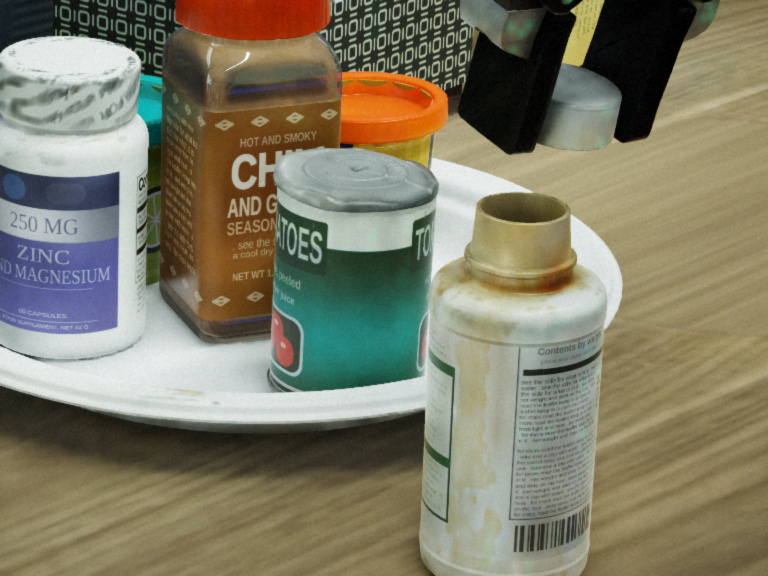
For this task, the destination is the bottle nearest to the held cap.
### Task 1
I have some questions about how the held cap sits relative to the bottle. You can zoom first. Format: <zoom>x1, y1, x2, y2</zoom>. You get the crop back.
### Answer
<zoom>480, 10, 700, 230</zoom>
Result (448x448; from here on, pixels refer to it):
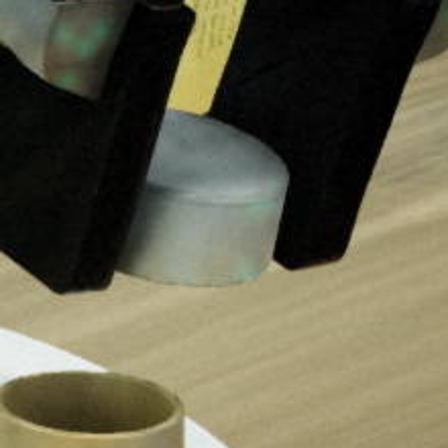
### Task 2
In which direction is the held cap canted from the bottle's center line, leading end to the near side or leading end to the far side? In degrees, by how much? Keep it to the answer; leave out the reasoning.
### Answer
far side, 4 degrees
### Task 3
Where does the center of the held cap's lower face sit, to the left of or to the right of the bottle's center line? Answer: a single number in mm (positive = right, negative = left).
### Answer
+6
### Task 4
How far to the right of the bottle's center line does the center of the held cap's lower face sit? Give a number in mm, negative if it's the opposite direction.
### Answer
+6
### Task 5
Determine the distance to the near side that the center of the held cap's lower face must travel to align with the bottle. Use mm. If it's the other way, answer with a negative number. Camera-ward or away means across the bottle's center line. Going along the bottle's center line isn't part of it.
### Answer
+6
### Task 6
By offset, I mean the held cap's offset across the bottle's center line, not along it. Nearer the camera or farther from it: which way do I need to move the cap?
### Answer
Nearer the camera.
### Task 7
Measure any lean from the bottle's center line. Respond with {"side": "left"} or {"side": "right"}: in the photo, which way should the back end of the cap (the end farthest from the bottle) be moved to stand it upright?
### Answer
{"side": "left"}
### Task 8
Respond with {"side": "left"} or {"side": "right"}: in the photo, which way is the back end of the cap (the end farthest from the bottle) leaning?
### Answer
{"side": "right"}
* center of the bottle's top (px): (88, 401)
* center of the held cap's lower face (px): (151, 238)
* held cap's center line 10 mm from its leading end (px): (172, 159)
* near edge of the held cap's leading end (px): (147, 285)
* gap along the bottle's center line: 18 mm
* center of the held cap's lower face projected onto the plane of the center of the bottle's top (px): (141, 386)
